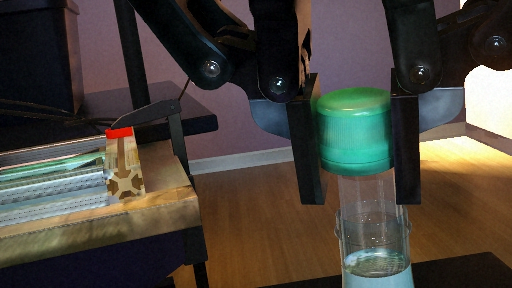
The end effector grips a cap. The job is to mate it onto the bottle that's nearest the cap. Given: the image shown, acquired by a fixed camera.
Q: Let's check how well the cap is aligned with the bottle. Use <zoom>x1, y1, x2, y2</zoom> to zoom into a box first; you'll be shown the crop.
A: <zoom>280, 60, 450, 230</zoom>
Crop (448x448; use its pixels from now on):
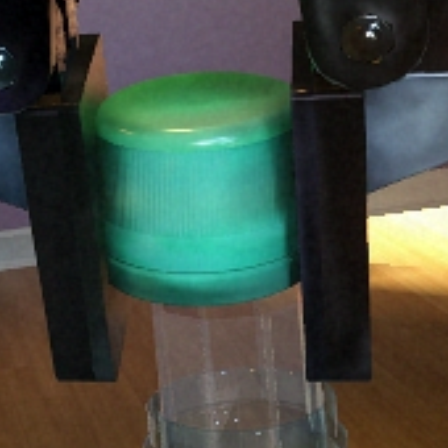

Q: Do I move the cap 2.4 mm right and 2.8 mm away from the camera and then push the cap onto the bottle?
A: No. Swing the cap's upper end 8 deg away from the camera, pivoting on its leading end. Then make that move, and guide it straight on.

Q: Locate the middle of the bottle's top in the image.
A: (230, 297)

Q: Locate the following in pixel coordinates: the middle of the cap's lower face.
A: (207, 262)

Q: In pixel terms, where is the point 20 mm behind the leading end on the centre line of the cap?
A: (197, 103)

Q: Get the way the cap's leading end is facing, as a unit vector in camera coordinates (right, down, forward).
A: [0.12, 0.92, 0.36]

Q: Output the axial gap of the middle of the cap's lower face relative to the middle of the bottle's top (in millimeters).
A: 5.5 mm

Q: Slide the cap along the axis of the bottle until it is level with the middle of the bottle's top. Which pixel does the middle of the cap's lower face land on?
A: (211, 305)
